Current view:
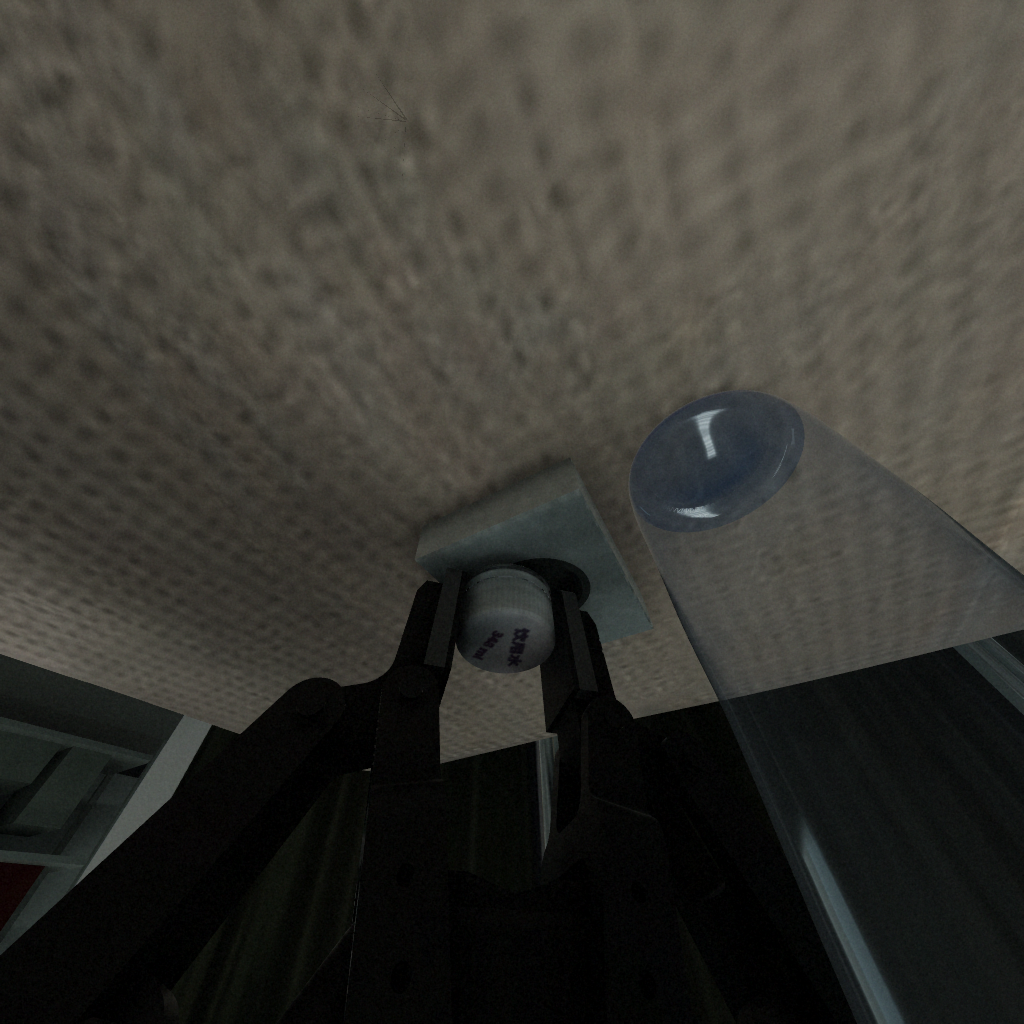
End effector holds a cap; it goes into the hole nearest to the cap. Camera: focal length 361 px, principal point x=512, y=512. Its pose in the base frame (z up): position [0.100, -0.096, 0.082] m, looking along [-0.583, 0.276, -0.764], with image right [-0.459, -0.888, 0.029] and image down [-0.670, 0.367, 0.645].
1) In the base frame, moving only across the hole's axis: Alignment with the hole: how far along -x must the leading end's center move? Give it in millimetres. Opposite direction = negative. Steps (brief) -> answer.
Move right ≈ 11.9 mm, along [-0.41, -0.91, 0.00]
Move farther from the camera ≈ 9.1 mm, along [-0.91, 0.41, 0.00]
x: 11.9 × -0.41 + 9.1 × -0.91 = -13.2 mm
Answer: 13.2
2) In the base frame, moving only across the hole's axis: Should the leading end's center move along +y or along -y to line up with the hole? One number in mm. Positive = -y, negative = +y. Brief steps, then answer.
Move right ≈ 11.9 mm, along [-0.41, -0.91, 0.00]
Move farther from the camera ≈ 9.1 mm, along [-0.91, 0.41, 0.00]
y: 11.9 × -0.91 + 9.1 × 0.41 = -7.1 mm
Answer: 7.1
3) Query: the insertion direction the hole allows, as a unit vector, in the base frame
[0.00, 0.00, -1.00]
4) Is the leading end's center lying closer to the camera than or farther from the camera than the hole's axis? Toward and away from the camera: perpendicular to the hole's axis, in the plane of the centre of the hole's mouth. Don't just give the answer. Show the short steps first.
Leading end at x=505, y=598, hole at x=538, y=593
Gap along the axis ≈ 7.8 mm
Pushed straight in, it lands at x=505, y=580
Its miss has a component of 15.5 px closer to the camera
Scale that way ≈ 1.71 px/mm
Offset = 15.5 / 1.71 = 9.1 mm
Answer: Closer
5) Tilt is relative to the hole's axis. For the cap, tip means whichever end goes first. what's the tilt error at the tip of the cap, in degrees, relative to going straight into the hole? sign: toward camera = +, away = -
-7°
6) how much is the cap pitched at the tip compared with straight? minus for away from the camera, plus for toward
-7°
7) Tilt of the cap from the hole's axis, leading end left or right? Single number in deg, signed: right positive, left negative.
1
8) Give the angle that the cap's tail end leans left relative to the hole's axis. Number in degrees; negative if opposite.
1
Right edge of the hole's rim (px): x=582, y=590
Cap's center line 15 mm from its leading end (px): x=504, y=634
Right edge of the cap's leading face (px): x=551, y=596
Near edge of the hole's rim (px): x=537, y=563
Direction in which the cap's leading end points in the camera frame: [0.00, -0.54, 0.84]
